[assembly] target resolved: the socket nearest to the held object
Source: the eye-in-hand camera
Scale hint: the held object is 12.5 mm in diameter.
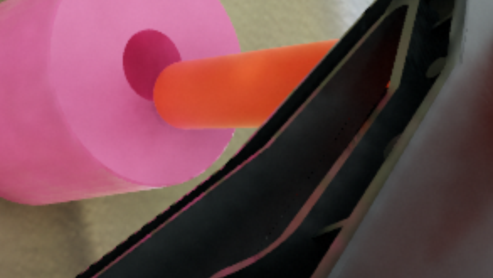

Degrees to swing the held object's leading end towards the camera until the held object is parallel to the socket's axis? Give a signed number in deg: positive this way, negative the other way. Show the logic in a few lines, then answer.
If it were straight, the held object would be seen about 38° from end-on
It's seen about 24° from end-on
Its back end leans 38 - 24 = 14° closer to the camera, so its leading end points farther from the camera
So: 14

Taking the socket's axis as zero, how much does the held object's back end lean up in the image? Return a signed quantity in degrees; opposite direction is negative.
-3
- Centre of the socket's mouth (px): (153, 65)
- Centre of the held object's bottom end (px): (182, 95)
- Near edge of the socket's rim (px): (124, 72)
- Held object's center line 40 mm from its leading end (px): (286, 86)
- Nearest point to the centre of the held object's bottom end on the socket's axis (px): (174, 58)
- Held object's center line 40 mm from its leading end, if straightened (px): (334, 56)
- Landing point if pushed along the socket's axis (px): (160, 100)
